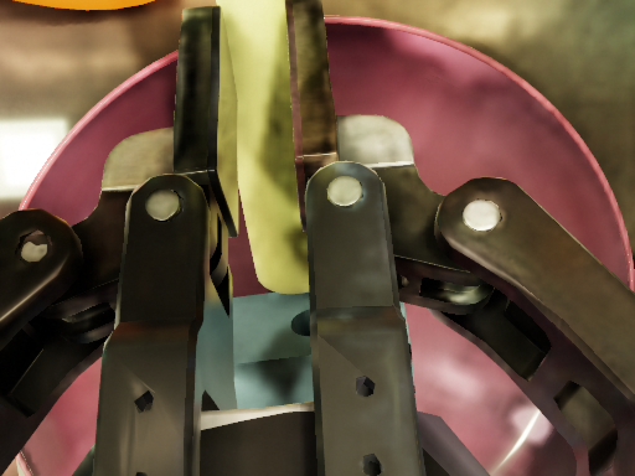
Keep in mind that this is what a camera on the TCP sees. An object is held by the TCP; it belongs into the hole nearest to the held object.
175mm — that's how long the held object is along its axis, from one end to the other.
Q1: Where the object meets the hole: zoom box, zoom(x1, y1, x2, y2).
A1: zoom(110, 40, 460, 390)
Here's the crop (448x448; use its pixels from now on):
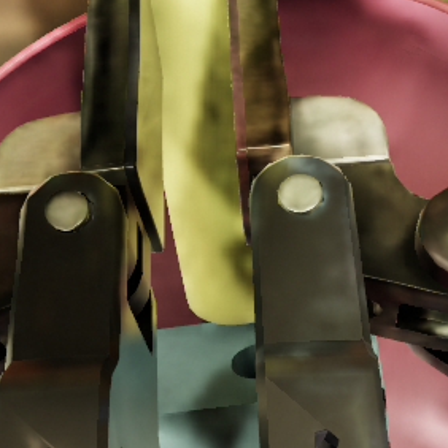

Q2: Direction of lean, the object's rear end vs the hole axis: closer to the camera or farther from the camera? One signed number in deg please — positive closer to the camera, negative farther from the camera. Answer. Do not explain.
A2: -3

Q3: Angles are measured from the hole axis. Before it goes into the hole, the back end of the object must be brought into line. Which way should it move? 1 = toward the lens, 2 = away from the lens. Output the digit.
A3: 1

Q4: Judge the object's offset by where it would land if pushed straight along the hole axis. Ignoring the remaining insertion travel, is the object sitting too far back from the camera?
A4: Yes.

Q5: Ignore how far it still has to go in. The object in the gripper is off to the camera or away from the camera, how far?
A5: Away from the camera, 9.8 mm.

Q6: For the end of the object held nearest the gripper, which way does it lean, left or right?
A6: right

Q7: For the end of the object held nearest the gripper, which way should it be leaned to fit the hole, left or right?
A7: left
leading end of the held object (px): [240, 320]
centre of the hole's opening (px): [282, 357]
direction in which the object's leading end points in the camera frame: [0.09, 0.73, 0.68]
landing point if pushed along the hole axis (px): [243, 328]
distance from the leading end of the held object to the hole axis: 11.7 mm
